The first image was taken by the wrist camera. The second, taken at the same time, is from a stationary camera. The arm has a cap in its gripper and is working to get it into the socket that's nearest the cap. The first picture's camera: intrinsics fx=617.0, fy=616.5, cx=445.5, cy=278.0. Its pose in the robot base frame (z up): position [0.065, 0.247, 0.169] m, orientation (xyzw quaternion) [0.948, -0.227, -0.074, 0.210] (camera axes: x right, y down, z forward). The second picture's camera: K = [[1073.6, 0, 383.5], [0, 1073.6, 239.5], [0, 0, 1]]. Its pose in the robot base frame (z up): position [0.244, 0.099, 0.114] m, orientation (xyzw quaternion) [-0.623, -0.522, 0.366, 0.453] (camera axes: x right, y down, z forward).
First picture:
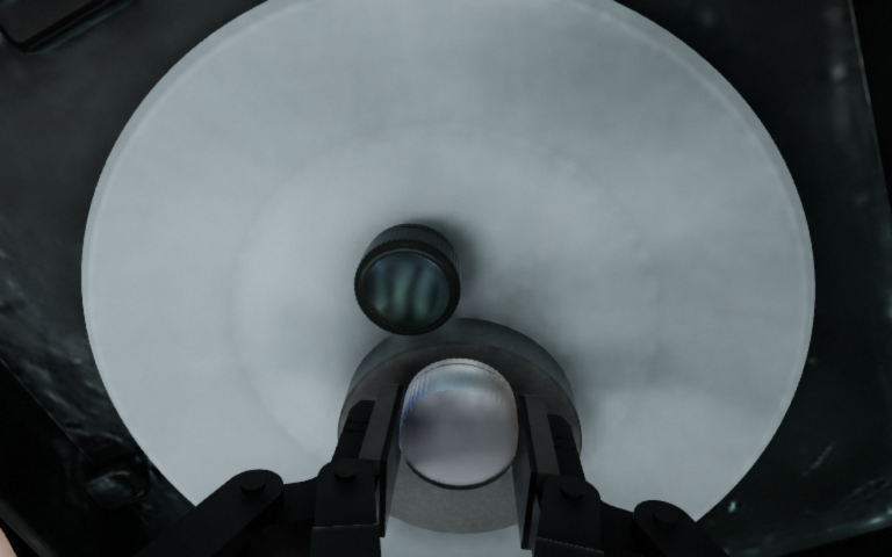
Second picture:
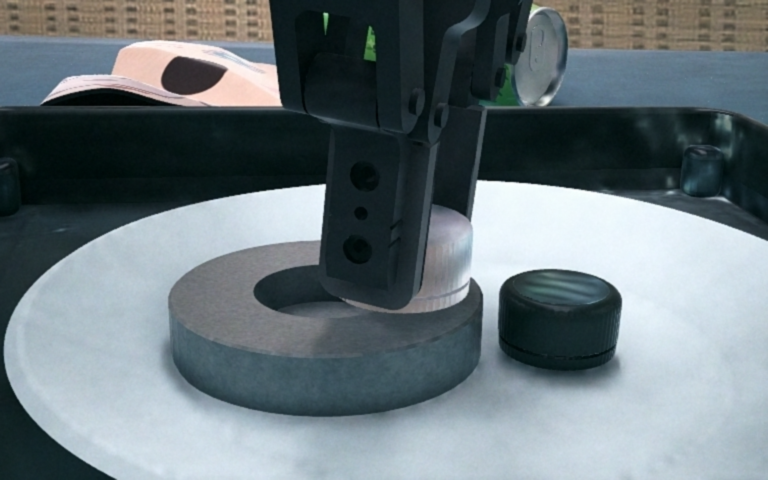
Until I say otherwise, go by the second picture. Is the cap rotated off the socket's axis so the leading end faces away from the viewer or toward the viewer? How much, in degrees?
0°

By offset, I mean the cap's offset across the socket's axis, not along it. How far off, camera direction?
6 mm too close to the camera.

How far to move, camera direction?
6 mm away from the camera.

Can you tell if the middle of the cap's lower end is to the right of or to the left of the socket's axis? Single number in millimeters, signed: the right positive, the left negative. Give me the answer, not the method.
18
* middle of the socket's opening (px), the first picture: [458, 447]
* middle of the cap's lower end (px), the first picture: [459, 403]
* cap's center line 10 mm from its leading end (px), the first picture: [458, 425]
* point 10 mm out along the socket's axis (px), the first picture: [457, 469]
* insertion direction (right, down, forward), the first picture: [0.04, -0.43, 0.90]
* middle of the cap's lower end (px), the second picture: [400, 288]
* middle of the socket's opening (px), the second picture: [326, 289]
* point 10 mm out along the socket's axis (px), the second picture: [326, 250]
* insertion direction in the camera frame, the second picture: [-0.02, 0.95, 0.32]
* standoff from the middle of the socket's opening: 3 mm
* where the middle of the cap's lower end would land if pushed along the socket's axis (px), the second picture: [400, 299]
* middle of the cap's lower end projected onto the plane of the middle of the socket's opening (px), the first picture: [459, 397]
